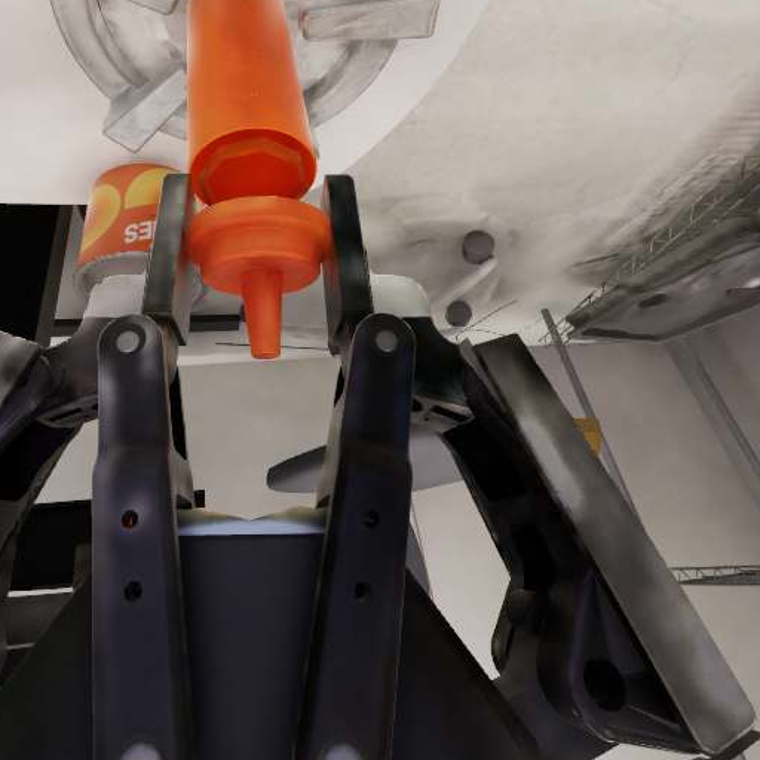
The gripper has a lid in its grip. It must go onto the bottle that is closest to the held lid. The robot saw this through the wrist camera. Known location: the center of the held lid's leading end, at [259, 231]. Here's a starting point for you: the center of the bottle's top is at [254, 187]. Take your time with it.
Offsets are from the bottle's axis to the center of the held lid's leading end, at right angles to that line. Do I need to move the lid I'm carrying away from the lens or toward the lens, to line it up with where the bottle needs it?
I need to move it away from the lens.
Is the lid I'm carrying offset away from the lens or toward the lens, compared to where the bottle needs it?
It's offset toward the lens.
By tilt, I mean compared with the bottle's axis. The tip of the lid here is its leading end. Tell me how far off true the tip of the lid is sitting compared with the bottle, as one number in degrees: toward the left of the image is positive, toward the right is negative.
-3.8°
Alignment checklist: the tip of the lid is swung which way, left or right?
right
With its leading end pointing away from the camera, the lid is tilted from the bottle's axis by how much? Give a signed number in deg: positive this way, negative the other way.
-10.6
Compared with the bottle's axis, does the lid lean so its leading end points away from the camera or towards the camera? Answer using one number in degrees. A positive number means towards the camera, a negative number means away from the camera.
10.6
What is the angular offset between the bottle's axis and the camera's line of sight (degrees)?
48.4
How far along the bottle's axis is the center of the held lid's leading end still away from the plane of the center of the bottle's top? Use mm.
17.1 mm
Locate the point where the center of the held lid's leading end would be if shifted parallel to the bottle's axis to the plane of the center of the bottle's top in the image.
[255, 179]
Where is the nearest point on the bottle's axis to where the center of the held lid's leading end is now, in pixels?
[258, 239]
